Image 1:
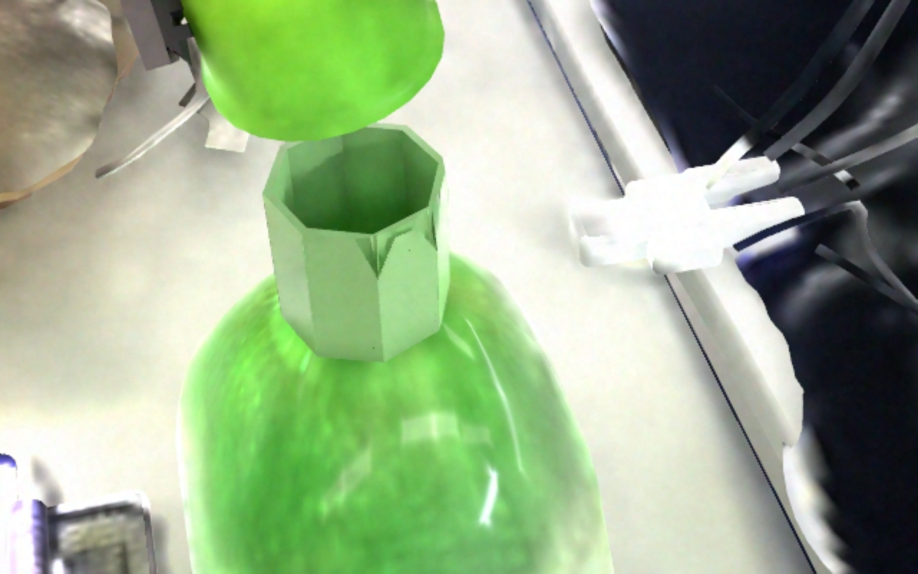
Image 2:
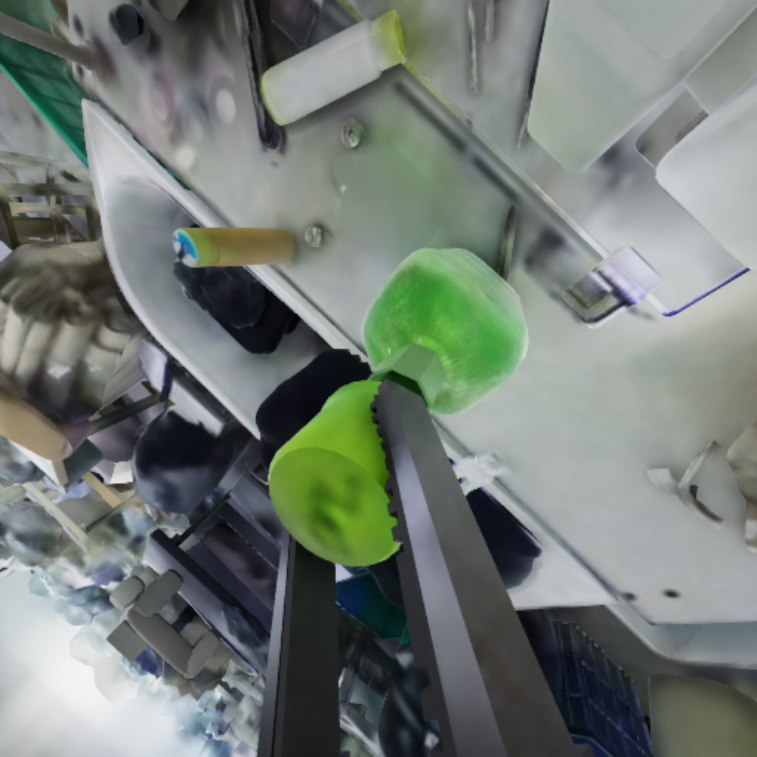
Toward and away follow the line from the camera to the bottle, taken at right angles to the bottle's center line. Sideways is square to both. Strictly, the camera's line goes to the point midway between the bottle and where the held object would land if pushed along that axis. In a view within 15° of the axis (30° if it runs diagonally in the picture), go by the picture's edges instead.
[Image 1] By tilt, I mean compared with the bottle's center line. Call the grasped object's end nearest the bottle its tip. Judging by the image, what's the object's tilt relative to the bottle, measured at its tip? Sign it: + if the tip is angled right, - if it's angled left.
8°
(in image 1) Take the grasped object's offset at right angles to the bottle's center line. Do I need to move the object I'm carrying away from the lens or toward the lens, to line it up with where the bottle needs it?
I need to move it away from the lens.
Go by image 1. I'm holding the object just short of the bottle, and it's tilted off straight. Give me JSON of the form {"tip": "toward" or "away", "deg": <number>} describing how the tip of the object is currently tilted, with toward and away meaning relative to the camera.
{"tip": "away", "deg": 4}
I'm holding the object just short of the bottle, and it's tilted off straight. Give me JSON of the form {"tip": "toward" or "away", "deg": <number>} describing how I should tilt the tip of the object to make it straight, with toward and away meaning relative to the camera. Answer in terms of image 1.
{"tip": "toward", "deg": 4}
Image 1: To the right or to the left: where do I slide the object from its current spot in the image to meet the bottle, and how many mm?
To the right, 2.9 mm
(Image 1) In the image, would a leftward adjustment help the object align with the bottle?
No
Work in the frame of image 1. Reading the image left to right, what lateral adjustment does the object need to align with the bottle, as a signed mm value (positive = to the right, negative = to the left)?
+2.9 mm
